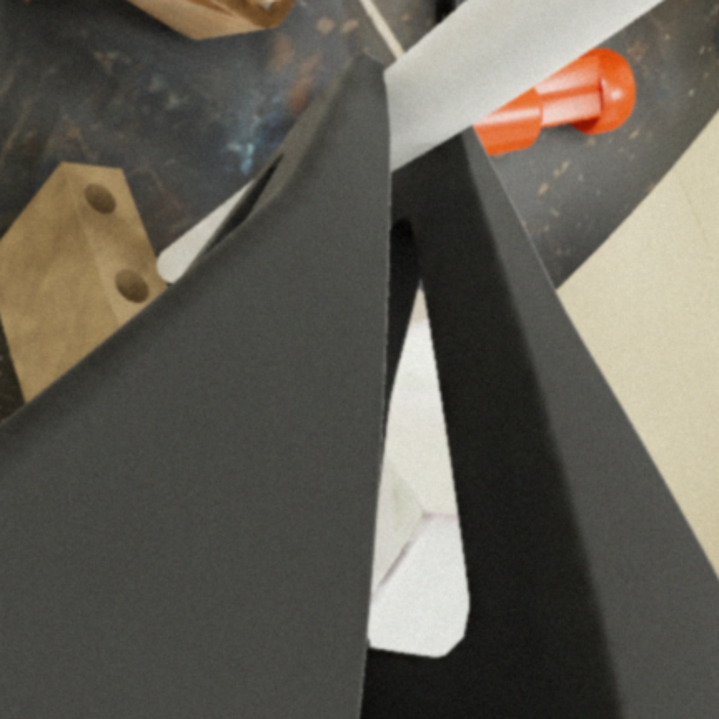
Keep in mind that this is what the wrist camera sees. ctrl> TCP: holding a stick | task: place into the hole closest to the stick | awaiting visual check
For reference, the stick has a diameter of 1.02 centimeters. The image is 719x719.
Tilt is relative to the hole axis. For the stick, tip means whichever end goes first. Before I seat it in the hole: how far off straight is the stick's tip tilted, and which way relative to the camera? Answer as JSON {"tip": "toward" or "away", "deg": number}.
{"tip": "away", "deg": 35}

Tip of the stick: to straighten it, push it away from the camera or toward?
Toward

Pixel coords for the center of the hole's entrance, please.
(132, 286)

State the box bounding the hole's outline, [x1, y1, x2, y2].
[115, 269, 148, 303]

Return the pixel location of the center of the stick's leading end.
(174, 265)

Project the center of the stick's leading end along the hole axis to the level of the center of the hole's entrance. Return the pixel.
(154, 283)

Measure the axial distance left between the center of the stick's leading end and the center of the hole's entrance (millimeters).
10

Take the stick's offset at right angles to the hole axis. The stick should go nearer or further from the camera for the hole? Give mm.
Nearer, 8 mm.

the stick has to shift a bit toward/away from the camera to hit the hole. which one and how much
toward, 8 mm

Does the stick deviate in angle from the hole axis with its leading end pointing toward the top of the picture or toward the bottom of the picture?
Up

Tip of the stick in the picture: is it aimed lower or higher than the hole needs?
higher

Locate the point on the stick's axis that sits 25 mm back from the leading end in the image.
(195, 252)

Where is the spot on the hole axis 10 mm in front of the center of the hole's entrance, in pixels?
(151, 268)
